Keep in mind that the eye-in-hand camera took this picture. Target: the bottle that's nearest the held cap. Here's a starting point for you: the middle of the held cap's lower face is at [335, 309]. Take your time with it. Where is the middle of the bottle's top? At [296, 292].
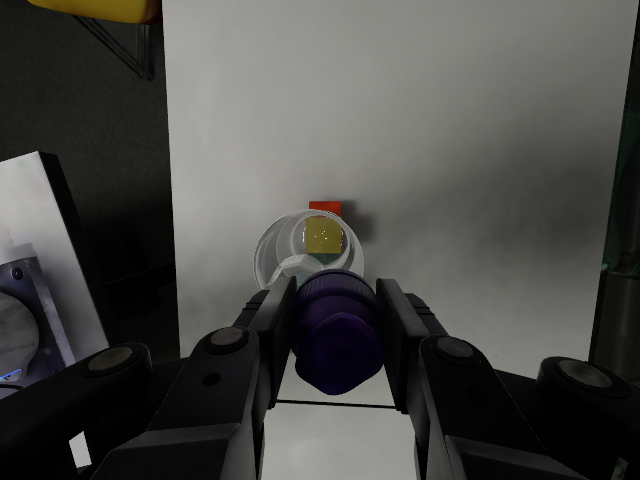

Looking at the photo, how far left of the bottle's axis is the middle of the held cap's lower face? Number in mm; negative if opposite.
-17.1
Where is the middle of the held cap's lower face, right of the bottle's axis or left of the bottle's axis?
Right
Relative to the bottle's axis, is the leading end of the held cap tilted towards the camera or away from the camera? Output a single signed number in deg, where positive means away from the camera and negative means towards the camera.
-6
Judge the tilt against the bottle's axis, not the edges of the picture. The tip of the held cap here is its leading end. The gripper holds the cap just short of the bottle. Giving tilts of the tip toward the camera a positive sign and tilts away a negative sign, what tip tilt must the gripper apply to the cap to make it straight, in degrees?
-6°
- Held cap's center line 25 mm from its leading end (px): [336, 352]
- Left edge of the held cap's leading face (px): [293, 299]
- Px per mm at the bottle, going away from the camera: 2.2
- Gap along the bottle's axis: 14.0 mm
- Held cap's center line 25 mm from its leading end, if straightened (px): [335, 343]
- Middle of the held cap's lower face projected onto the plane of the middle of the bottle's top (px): [335, 296]
